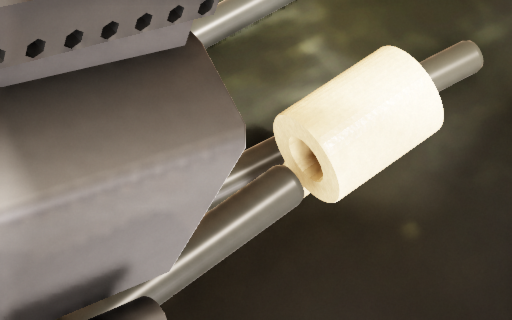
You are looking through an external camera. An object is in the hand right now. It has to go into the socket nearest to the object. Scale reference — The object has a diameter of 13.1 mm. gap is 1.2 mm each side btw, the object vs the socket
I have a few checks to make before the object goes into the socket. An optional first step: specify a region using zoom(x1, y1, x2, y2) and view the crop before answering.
zoom(180, 70, 430, 320)
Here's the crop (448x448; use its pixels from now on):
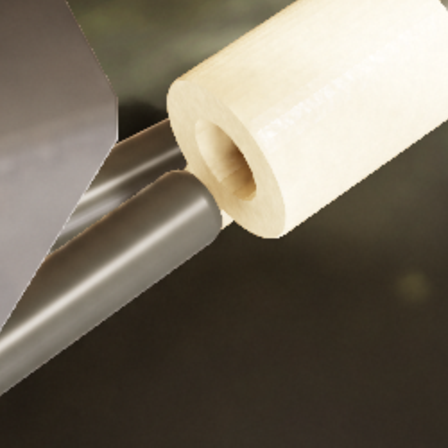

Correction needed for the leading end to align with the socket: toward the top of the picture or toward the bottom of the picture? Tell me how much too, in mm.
up, 3.0 mm

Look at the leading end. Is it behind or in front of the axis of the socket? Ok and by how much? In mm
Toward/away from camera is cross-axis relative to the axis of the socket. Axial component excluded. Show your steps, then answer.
Leading end at [199, 200], socket at [225, 160]
Gap along the axis ≈ 8.3 mm
Pushed straight in, it lands at [238, 173]
Its miss has a component of 4.1 px toward the viewer
Scale that way ≈ 2.28 px/mm
Offset = 4.1 / 2.28 = 1.8 mm
=> in front, 1.8 mm

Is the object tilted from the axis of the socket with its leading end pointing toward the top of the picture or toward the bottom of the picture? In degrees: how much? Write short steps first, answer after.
Leading end at [199, 200]
30 mm back along its center line: [53, 303]
If it were straight, that would be at [50, 301]
The difference has a component of 3.3 px toward the bottom of the picture
At about 6.41 px/mm, that's 3.3 / 6.41 = 0.5 mm
Its rear end leans asin(0.5 / 30) = 1° that way, so its leading end points toward the top of the picture
=> up, 1 degree

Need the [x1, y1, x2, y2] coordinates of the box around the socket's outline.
[194, 119, 256, 200]

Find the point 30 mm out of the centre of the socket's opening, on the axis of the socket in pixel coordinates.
[79, 258]

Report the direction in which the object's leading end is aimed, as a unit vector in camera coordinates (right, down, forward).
[0.77, -0.53, 0.36]

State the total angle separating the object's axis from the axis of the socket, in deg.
2 degrees
